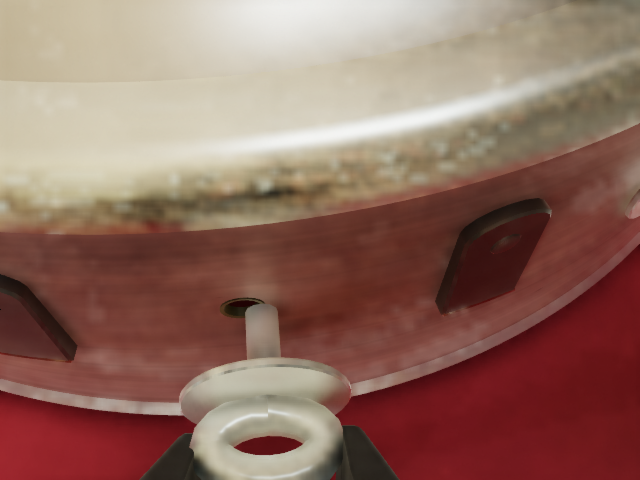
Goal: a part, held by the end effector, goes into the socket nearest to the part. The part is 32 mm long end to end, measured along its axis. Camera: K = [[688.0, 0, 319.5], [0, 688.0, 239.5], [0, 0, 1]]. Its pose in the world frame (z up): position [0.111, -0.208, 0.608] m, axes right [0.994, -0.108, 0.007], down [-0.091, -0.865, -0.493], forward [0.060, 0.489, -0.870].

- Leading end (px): (261, 311)
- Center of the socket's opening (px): (242, 309)
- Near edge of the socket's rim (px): (242, 301)
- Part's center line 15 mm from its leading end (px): (265, 393)
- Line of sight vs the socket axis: 66 degrees
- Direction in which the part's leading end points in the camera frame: [-0.10, -0.81, 0.58]
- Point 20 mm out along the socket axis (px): (249, 425)
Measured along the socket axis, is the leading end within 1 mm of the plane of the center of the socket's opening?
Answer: Yes
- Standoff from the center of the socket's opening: 0.6 mm
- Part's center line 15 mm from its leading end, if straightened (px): (267, 397)
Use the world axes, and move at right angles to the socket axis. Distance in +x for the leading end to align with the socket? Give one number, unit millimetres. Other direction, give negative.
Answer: -3.1
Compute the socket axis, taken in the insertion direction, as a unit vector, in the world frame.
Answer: [0.00, 1.00, 0.00]
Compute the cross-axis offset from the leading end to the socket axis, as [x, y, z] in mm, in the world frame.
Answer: [-3.1, 0.0, 0.5]
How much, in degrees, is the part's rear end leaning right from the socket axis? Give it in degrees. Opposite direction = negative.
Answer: -1
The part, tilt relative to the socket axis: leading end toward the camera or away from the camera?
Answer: Away
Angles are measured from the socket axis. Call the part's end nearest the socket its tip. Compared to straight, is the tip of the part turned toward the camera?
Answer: No
